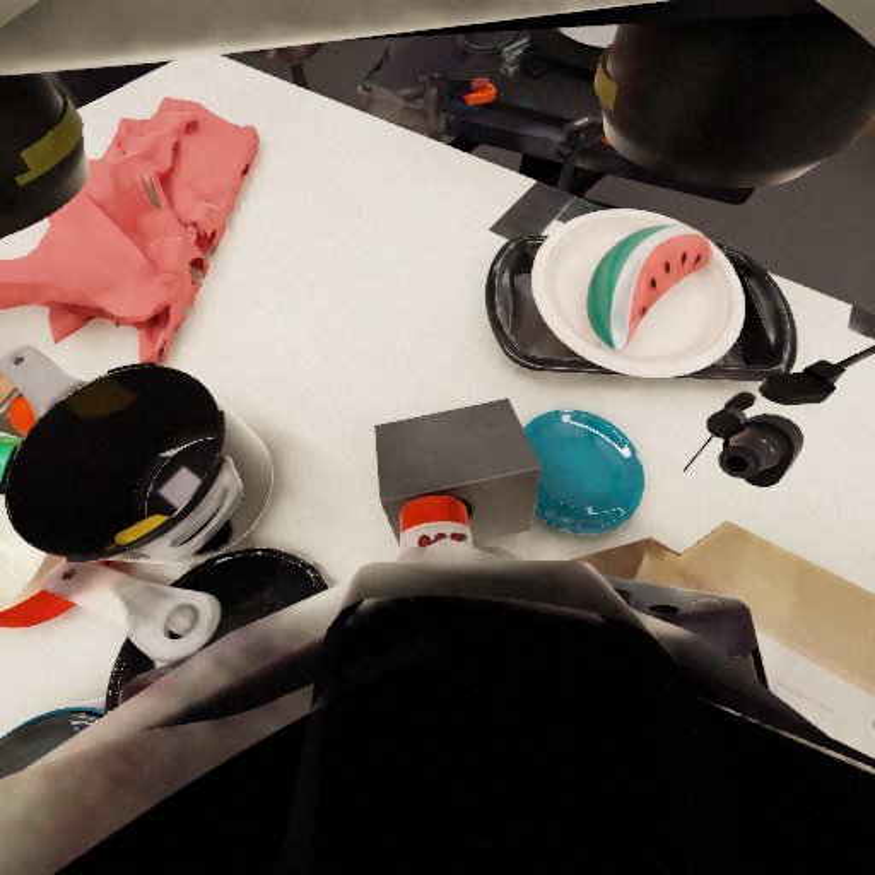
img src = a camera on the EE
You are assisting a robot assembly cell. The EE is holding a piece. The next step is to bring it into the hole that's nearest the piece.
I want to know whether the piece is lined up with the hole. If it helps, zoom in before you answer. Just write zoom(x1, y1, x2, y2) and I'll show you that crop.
zoom(360, 430, 540, 610)
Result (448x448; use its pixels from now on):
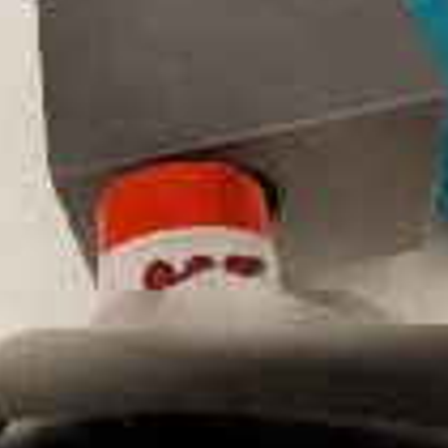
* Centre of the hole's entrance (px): (205, 212)
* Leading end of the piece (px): (180, 192)
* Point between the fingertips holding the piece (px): (201, 406)
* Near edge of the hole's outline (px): (197, 169)
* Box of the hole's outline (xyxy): [128, 167, 280, 253]
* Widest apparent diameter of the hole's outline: 155 px
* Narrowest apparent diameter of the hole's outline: 82 px
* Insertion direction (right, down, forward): [-0.17, -0.71, 0.68]
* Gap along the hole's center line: 5.7 mm
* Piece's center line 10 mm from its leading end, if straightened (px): (188, 235)
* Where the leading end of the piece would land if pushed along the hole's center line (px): (175, 169)

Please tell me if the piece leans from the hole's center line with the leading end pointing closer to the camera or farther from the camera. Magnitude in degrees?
9° closer

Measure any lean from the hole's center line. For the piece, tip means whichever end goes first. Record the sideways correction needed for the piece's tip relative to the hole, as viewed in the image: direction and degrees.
Left, 5°

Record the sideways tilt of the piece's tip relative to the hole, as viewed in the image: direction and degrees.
Right, 5°

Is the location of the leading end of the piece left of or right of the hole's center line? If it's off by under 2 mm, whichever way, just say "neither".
Left

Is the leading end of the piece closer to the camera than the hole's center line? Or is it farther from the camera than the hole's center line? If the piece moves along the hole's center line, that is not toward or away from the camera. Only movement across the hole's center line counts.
Closer
